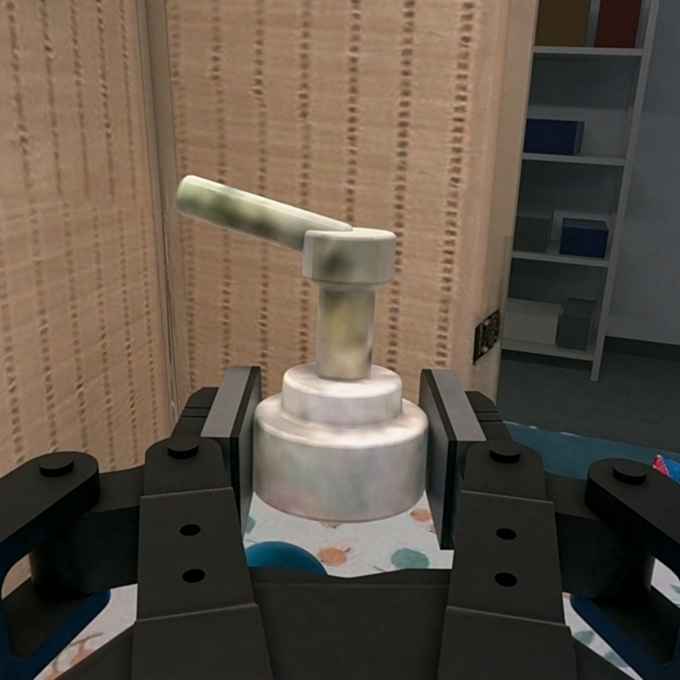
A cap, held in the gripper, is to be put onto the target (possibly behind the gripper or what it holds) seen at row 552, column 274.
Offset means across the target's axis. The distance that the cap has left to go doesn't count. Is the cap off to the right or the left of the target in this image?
The right
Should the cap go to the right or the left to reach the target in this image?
The left
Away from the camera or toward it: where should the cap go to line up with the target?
Away from it
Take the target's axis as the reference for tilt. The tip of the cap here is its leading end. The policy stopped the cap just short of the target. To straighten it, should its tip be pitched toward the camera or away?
Its tip should be pitched away from the camera.
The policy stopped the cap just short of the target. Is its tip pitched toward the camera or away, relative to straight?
Its tip is pitched toward the camera.
